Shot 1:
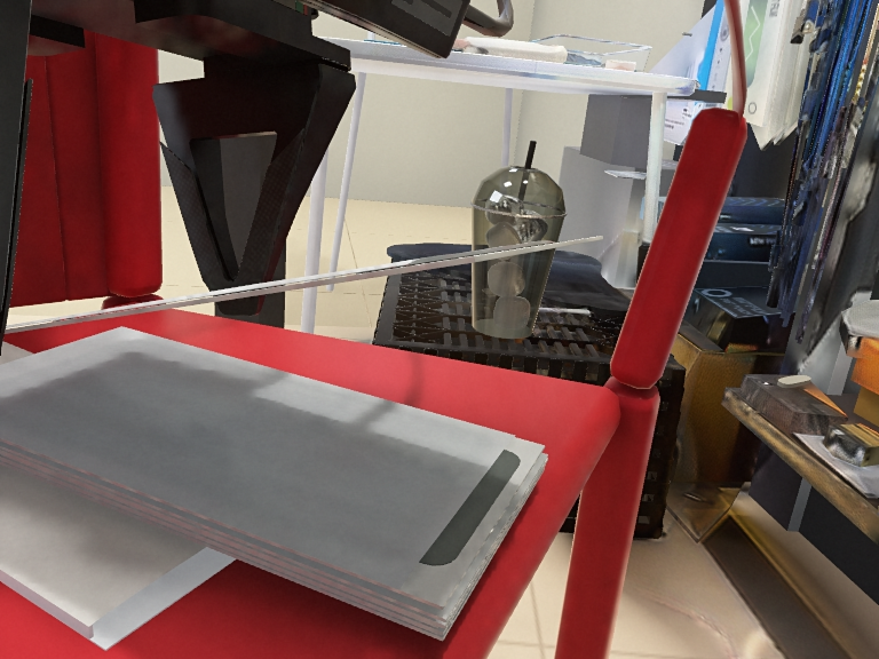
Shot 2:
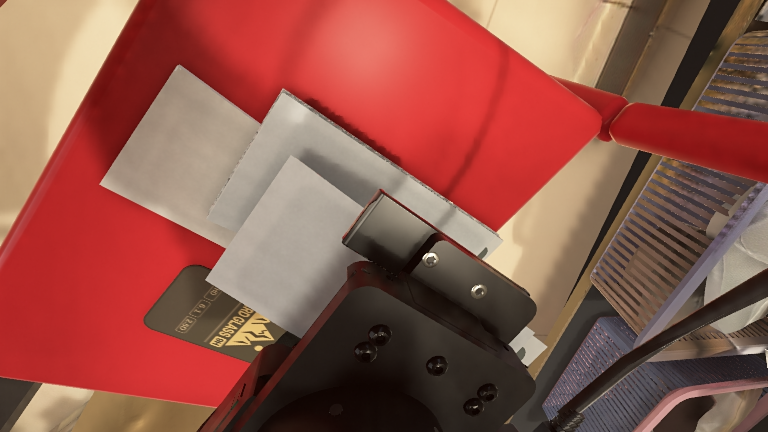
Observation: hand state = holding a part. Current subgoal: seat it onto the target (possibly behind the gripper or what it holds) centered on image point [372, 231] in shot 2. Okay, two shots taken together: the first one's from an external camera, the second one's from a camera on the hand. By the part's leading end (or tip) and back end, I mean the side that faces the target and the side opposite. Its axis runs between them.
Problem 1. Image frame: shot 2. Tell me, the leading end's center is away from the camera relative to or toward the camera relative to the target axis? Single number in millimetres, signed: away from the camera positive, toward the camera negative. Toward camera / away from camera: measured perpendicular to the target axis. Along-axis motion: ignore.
24.8
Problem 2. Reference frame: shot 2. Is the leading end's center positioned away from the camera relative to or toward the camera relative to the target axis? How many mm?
away, 24.8 mm
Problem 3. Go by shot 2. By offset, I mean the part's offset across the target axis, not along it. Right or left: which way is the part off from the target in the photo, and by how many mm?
Left, 7.4 mm
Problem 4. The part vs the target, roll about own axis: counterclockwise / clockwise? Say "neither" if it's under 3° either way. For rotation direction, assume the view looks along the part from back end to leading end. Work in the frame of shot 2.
neither
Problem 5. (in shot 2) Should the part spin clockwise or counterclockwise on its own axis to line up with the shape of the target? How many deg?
counterclockwise, 2°
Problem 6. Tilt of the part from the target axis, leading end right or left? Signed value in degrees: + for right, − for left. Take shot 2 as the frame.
7
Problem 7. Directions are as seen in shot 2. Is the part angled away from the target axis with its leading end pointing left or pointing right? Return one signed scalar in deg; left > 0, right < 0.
-7
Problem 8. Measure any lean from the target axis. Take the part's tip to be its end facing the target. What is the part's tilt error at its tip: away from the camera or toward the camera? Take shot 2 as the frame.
The tip is off by 18° away from the camera.
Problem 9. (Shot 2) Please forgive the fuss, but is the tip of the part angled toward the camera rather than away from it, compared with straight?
No
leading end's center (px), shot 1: [215, 300]
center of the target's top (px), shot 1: [226, 417]
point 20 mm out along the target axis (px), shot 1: [226, 356]
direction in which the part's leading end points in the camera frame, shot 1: [0.15, 0.98, 0.10]
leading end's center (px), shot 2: [384, 313]
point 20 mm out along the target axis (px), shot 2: [378, 249]
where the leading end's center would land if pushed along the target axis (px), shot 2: [370, 263]
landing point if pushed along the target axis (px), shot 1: [216, 460]
